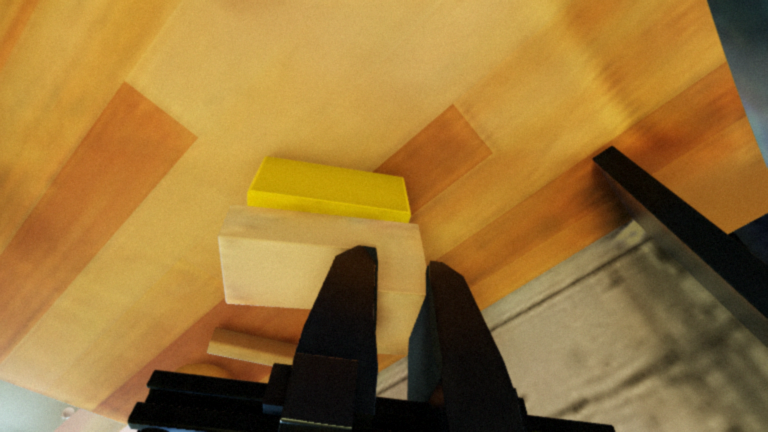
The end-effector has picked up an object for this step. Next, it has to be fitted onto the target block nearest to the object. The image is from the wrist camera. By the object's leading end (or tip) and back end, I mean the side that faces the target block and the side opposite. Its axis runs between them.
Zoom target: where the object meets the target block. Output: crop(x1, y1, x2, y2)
crop(220, 30, 540, 350)
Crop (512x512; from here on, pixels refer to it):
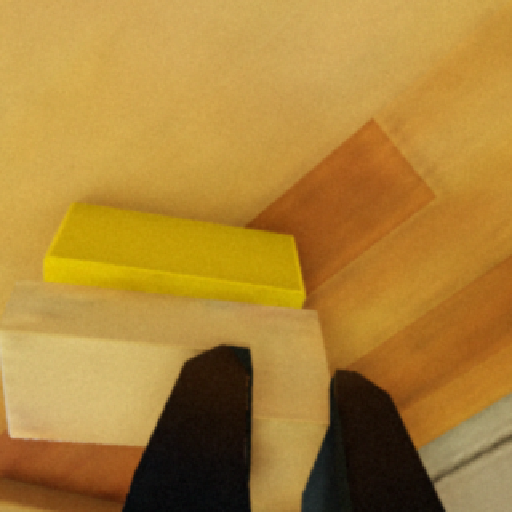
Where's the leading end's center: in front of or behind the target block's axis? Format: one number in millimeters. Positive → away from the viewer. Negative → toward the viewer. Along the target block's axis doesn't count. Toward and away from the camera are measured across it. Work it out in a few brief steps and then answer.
Leading end at (167, 347), target block at (171, 326)
Gap along the axis ≈ 18.4 mm
Pushed straight on, it lands at (173, 298)
Its miss has a component of 28.5 px toward the viewer
Scale that way ≈ 3.45 px/mm
Offset = 28.5 / 3.45 = 8.3 mm
Final answer: -8.3
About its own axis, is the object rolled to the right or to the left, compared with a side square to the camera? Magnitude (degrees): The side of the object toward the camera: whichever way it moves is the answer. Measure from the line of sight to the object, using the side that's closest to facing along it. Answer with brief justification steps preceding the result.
Across its leading end, its midline runs from (22, 334) to (302, 360)
Square to the camera, that would run from (22, 335) to (302, 359)
So it's rolled about 1° to the right
Final answer: right, 1 deg
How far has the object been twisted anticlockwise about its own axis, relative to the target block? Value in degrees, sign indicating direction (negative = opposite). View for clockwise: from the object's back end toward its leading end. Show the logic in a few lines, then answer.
Across its leading end, its midline runs from (22, 334) to (302, 360)
Matched to the target block, that would run from (22, 332) to (301, 362)
So it's rolled about 1° anticlockwise
Final answer: 1
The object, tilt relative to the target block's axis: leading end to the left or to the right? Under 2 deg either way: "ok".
ok
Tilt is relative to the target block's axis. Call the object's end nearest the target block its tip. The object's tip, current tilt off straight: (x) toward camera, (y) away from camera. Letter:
x
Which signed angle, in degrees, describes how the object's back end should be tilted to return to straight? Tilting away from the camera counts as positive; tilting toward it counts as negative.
-5°
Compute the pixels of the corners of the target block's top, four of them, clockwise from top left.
(41, 256), (308, 293), (281, 385), (41, 357)
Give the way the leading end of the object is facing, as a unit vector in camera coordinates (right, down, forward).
[-0.05, -0.63, 0.78]
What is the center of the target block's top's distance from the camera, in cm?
14.6 cm
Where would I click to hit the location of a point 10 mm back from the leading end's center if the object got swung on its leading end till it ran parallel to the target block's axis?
(163, 380)
